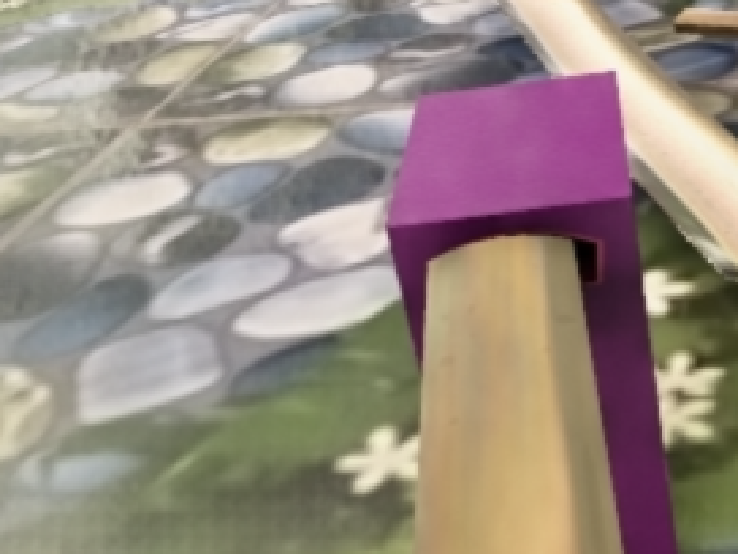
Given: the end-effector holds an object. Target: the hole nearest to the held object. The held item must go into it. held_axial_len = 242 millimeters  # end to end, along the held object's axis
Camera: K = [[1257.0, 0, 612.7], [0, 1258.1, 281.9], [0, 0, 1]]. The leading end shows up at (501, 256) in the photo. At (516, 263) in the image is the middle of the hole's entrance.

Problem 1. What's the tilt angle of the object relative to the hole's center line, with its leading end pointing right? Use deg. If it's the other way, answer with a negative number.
-3

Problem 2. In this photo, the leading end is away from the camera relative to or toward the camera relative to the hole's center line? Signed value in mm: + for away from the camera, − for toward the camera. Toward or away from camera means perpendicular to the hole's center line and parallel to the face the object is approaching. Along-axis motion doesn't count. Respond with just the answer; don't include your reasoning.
-2.0

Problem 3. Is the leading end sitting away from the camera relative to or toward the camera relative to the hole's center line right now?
Toward
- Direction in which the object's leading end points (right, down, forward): [-0.10, -0.49, 0.86]
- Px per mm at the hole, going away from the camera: 5.7
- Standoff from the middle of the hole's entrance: 2.0 mm
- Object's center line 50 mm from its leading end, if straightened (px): (487, 456)
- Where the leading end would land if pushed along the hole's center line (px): (502, 250)
